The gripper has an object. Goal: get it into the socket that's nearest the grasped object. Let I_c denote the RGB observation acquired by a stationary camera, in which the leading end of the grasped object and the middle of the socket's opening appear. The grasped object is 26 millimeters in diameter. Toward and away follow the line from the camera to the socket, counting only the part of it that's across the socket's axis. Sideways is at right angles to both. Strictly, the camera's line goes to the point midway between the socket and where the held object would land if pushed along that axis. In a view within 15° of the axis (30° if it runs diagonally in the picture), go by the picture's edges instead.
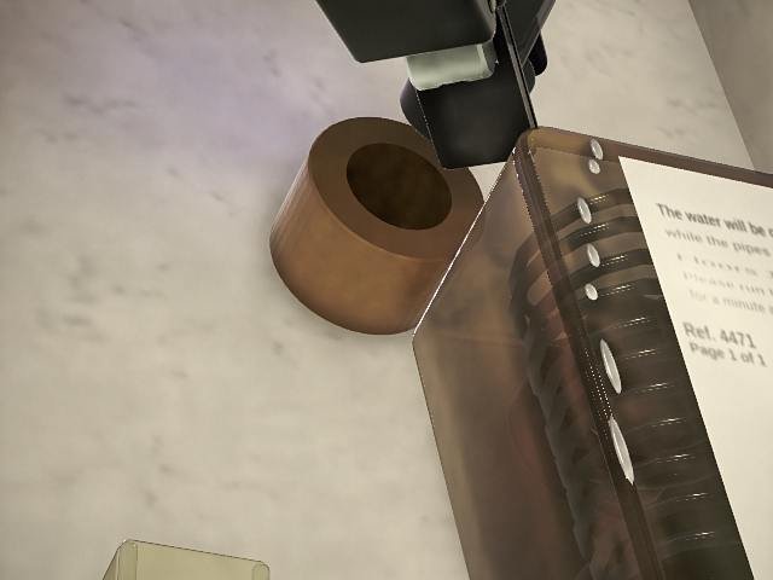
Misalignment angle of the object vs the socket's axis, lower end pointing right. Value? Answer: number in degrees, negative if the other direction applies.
3
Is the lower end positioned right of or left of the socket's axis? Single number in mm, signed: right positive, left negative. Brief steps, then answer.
Lower end at [452, 117], socket at [399, 185]
Gap along the axis ≈ 24.1 mm
Pushed straight in, it lands at [411, 189]
Its miss has a component of 12.1 px right
Scale that way ≈ 4.33 px/mm
Offset = 12.1 / 4.33 = 2.8 mm
So: 2.8
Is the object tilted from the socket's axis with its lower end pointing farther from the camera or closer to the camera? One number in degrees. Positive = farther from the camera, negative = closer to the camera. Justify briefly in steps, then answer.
If it were straight, the object would be seen about 52° from end-on
It's seen about 57° from end-on
Its upper end leans 57 - 52 = 5° farther from the camera, so its lower end points closer to the camera
So: -5
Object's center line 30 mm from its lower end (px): [506, 10]
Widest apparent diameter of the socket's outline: 113 px
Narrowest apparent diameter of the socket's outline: 75 px
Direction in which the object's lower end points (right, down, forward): [-0.35, 0.69, 0.63]
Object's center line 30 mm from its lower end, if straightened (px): [508, 19]
